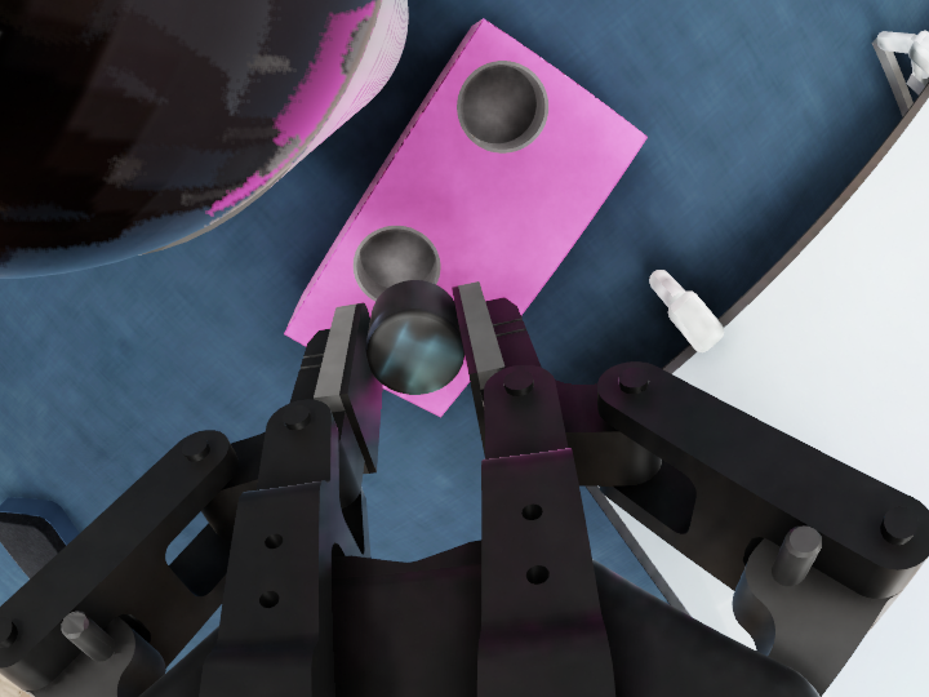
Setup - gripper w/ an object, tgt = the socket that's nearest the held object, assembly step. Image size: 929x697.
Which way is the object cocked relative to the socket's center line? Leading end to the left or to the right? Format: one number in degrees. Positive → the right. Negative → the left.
0

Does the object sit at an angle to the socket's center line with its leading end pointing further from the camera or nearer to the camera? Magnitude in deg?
0 deg

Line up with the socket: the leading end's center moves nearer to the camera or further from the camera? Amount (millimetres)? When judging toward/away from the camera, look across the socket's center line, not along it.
6 mm nearer

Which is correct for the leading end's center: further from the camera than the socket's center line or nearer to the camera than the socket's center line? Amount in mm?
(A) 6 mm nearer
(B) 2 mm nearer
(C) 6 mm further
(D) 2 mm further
C

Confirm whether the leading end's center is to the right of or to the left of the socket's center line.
right

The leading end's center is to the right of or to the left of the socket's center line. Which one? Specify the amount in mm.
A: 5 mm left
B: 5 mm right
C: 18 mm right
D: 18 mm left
B
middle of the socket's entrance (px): (396, 267)
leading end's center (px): (415, 320)
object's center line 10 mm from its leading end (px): (415, 339)
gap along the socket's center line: 22 mm
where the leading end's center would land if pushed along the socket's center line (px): (414, 286)
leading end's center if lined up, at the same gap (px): (394, 299)
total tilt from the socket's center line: 0 deg
